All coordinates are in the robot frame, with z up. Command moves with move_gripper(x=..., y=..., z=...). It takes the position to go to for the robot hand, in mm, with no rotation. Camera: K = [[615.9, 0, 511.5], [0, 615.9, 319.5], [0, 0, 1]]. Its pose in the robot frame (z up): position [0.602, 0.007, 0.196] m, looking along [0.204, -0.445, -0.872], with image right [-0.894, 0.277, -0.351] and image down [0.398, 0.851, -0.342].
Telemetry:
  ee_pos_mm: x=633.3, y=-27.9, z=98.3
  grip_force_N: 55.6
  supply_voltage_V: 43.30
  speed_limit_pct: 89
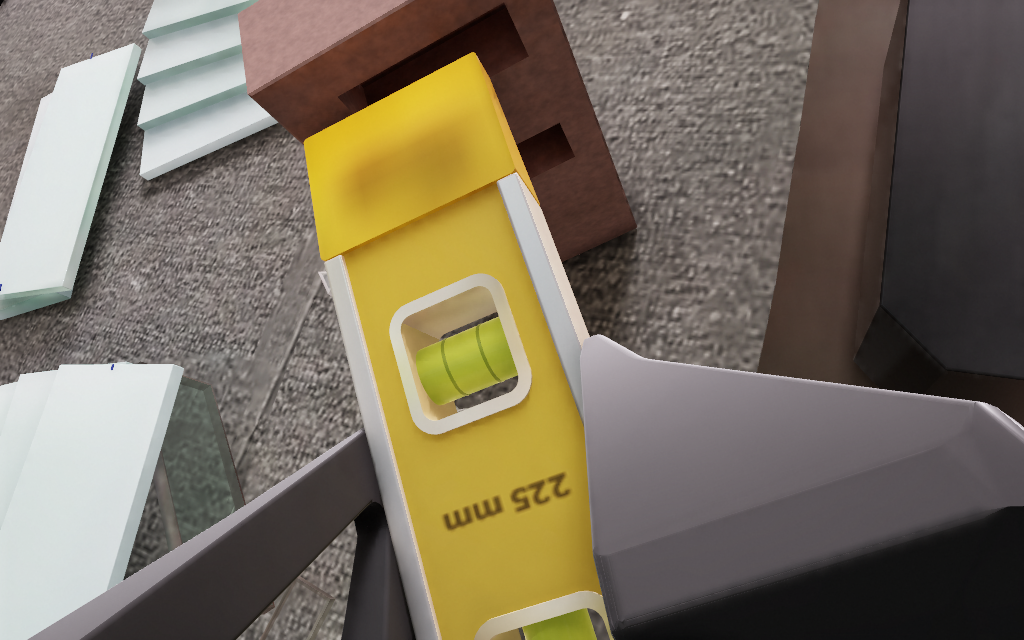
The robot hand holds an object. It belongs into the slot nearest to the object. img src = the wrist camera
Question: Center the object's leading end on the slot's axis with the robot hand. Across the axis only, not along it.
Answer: move_gripper(x=625.9, y=-27.9, z=87.7)
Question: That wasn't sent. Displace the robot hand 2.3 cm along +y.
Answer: move_gripper(x=633.3, y=-4.9, z=98.3)
